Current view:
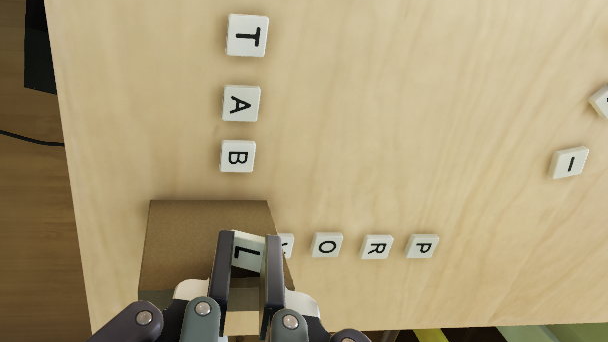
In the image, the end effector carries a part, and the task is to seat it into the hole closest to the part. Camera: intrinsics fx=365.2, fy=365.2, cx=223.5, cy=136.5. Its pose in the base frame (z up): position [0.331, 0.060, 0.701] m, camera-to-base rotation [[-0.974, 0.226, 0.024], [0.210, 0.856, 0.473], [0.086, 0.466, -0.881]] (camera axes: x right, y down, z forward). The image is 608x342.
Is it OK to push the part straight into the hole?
No. Turn the part 20° anticlockwise, as seen from its back end. Then push it straight in.
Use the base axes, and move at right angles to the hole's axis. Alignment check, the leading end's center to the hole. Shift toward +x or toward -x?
+x
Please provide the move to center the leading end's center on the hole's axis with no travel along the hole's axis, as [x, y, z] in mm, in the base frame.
[1.7, -0.5, -0.4]
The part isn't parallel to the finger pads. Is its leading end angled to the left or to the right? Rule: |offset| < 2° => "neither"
neither
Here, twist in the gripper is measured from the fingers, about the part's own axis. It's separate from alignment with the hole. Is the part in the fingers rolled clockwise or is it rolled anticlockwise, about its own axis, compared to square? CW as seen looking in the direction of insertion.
Clockwise
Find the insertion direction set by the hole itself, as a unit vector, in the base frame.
[0.29, 0.96, 0.00]
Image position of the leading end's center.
[245, 266]
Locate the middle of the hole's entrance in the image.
[241, 269]
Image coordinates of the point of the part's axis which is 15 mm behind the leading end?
[249, 242]
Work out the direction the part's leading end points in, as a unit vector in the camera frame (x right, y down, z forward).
[-0.07, 0.87, 0.48]
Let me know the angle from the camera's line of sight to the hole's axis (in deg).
43°
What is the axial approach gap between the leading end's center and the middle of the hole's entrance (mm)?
2.7 mm
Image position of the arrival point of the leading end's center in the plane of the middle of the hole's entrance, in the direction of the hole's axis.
[245, 270]
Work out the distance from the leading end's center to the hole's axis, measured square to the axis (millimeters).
1.8 mm
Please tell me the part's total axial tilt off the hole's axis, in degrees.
2°
